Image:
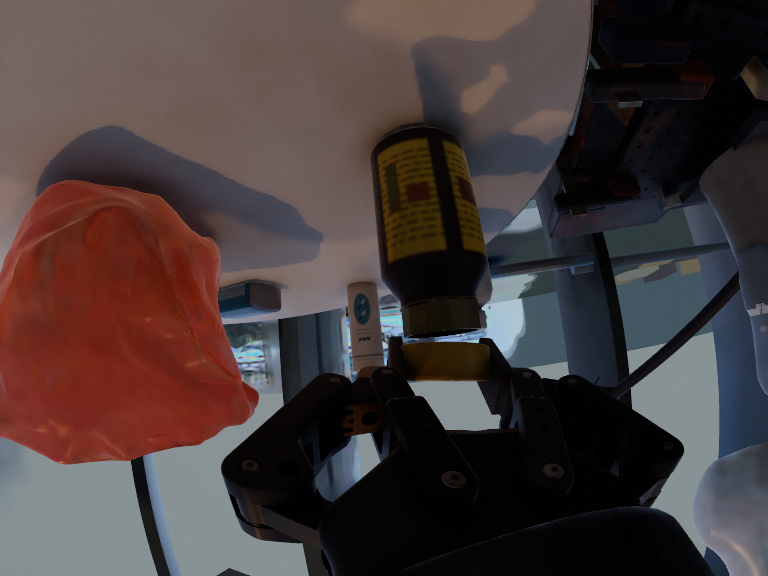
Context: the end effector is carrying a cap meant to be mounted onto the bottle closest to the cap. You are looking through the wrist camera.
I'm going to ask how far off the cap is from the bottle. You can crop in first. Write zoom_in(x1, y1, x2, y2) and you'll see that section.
zoom_in(380, 280, 540, 440)
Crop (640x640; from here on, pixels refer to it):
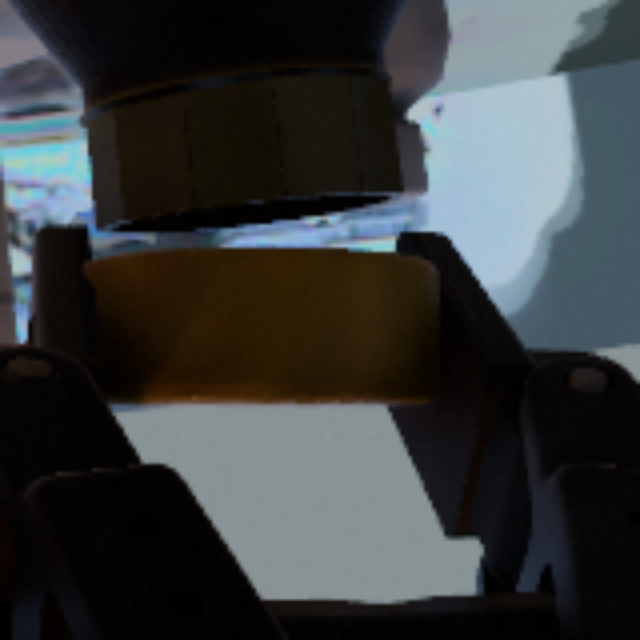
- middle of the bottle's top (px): (251, 216)
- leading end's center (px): (257, 264)
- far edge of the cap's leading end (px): (258, 281)
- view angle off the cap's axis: 83.7°
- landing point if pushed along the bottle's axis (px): (251, 216)
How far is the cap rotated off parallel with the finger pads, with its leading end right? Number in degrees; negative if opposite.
-0.2
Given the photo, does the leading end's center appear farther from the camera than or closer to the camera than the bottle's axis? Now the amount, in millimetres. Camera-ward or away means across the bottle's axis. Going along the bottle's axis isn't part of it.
Can't tell exactly from this view: probably between 4.0 mm closer and 21.0 mm farther. I'd look again from closer, or from another side.
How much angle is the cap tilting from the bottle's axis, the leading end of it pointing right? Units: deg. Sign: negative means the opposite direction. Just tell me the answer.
7.3
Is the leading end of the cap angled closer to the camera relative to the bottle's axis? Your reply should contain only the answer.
no
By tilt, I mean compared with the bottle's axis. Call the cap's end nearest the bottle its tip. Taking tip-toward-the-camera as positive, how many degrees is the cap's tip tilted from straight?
-3.9 degrees
